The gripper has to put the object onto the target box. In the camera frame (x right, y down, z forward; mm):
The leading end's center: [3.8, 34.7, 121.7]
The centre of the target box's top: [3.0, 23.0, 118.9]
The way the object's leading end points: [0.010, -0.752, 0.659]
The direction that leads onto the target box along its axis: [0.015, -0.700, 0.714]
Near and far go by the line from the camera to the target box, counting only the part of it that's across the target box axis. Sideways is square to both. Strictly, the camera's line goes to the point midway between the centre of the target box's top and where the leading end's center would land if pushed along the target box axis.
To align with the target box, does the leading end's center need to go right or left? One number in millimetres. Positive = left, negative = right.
+1
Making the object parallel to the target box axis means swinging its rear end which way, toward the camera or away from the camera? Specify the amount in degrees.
4 degrees toward
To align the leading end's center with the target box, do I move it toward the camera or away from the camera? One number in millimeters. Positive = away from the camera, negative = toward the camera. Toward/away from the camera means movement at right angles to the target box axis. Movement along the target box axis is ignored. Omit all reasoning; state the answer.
-10
